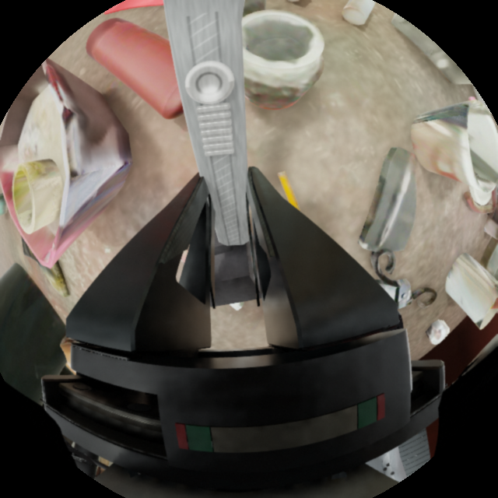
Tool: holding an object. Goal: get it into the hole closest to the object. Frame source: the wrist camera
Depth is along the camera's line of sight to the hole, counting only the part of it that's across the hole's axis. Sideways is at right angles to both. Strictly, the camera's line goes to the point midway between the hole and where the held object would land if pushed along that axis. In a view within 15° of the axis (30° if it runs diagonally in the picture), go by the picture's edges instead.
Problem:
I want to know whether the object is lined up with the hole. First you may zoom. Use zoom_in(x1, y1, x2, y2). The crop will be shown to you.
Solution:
zoom_in(140, 130, 290, 280)
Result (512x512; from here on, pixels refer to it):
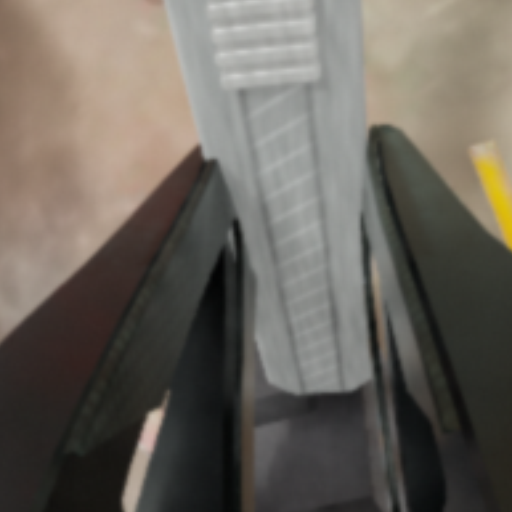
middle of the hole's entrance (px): (268, 409)
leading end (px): (323, 381)
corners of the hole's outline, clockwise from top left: (222, 408), (317, 382), (318, 411), (220, 436)
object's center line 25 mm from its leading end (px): (311, 304)
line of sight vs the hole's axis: 44 deg
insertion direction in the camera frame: [0.29, 0.56, 0.77]
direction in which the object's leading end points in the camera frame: [0.02, 0.49, 0.87]
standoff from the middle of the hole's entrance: 3.3 mm
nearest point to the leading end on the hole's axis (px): (261, 400)
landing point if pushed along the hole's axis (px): (329, 391)
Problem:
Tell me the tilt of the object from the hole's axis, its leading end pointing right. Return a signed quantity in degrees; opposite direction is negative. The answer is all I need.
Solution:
-10
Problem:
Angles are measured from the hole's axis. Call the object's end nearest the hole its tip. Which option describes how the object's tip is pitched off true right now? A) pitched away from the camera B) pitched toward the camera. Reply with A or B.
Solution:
A
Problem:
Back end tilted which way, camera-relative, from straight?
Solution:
Toward the camera.
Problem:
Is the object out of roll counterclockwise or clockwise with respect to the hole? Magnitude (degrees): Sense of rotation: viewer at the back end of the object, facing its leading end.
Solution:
3 deg clockwise
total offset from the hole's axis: 13.6 mm
